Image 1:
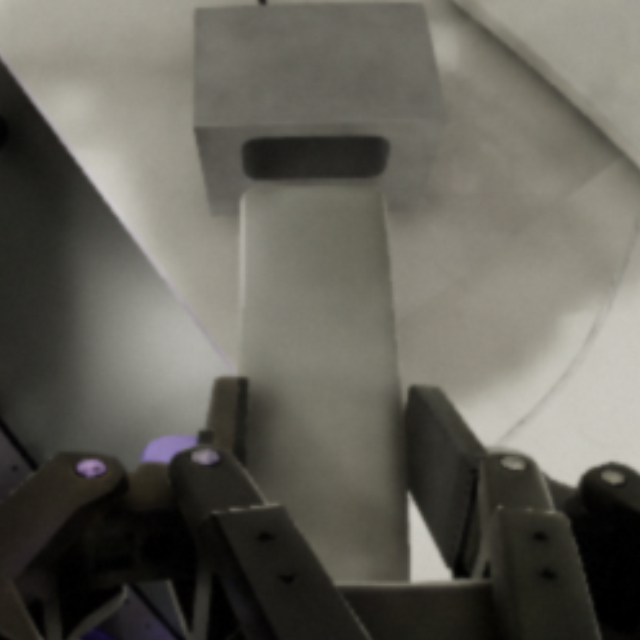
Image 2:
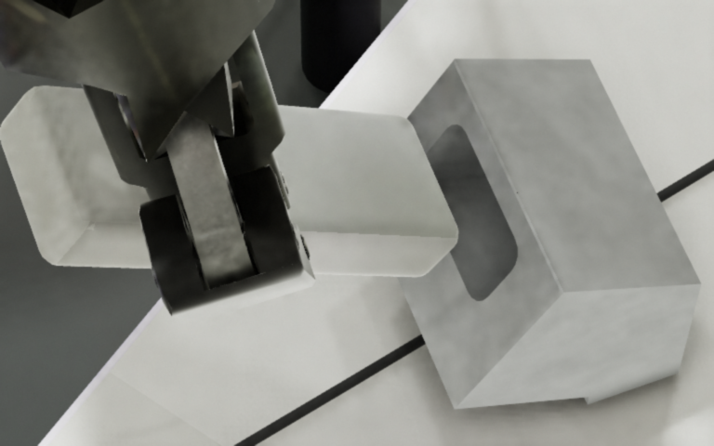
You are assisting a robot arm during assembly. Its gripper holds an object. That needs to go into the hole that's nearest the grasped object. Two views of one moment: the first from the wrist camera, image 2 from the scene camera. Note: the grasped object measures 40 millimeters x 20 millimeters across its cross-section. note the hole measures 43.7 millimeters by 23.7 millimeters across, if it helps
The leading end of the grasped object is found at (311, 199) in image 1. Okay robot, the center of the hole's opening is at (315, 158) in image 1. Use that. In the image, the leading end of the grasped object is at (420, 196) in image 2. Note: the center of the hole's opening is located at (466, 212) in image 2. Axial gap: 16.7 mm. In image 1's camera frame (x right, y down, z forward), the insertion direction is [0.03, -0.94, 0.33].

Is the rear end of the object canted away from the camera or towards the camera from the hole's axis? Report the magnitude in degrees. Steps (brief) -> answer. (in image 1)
If it were straight, the object would be seen about 61° from end-on
It's seen about 55° from end-on
Its rear end leans 61 - 55 = 6° towards the camera, so its leading end points away from the camera
Answer: Towards, 6°

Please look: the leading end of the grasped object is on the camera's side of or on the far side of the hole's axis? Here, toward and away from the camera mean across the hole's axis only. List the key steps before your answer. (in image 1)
Image 1: leading end at (311, 199), hole at (315, 158)
Image 2: leading end at (420, 196), hole at (466, 212)
Let g be the gap along the axis, d the offset away from image 1's camera, and s the offset to the right in image 1
s ≈ -1.9 mm
In image 1 it looks 11.5 mm out along the axis: 0.85 g + 0.53 d = 11.5
In image 2 it looks -4.4 mm across the axis (down is positive): 0.61 d + 0.8 s = -4.4
Solving: g = 16.5 mm, d = -4.7 mm
Answer: Camera's side

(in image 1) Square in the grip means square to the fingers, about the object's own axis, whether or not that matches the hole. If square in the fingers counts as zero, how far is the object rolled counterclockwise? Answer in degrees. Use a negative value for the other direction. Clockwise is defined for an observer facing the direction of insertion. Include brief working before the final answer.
Across its leading end, its midline runs from (246, 200) to (377, 199)
Square in the fingers, that would run from (246, 196) to (375, 204)
So it's rolled about 7° counterclockwise
Answer: 7
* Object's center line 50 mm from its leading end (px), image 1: (318, 365)
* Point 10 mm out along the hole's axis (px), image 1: (317, 187)
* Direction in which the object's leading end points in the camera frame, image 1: [0.06, -0.90, 0.43]
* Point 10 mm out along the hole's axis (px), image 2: (435, 213)
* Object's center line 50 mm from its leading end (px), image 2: (262, 187)
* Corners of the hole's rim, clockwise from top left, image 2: (457, 115), (523, 257), (476, 310), (412, 169)
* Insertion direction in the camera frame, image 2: [0.81, -0.03, 0.59]
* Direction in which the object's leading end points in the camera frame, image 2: [0.76, 0.04, 0.65]
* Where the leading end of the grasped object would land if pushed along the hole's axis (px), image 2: (472, 194)
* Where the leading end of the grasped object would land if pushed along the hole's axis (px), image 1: (308, 150)

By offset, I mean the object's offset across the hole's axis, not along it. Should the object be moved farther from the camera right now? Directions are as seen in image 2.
Yes

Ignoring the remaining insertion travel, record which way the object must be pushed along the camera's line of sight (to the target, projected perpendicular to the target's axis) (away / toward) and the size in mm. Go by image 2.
Away, 2.6 mm
